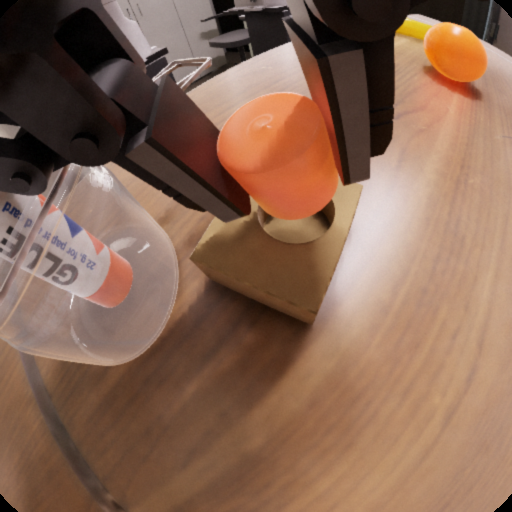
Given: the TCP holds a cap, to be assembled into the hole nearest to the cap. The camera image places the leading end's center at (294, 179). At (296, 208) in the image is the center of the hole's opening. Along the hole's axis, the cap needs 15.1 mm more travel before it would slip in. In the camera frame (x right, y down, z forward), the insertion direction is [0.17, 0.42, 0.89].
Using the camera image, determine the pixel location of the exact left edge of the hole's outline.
(257, 210)

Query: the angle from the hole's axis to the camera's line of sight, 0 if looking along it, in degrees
36

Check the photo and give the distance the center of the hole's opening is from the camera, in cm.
8.7 cm

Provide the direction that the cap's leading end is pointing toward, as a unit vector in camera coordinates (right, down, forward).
[0.40, 0.24, 0.89]

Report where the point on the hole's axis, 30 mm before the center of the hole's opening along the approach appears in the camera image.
(291, 143)

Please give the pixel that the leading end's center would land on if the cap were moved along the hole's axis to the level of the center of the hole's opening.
(296, 208)

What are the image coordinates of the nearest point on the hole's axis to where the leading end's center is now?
(294, 180)

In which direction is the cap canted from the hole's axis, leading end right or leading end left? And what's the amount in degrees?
14° right

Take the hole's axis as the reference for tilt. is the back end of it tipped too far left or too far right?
left

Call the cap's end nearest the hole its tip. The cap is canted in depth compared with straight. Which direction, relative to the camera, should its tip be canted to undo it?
Toward the camera

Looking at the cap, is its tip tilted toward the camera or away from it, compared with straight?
away

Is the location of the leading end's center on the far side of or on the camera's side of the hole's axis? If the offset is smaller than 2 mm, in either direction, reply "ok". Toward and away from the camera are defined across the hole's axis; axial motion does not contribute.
ok
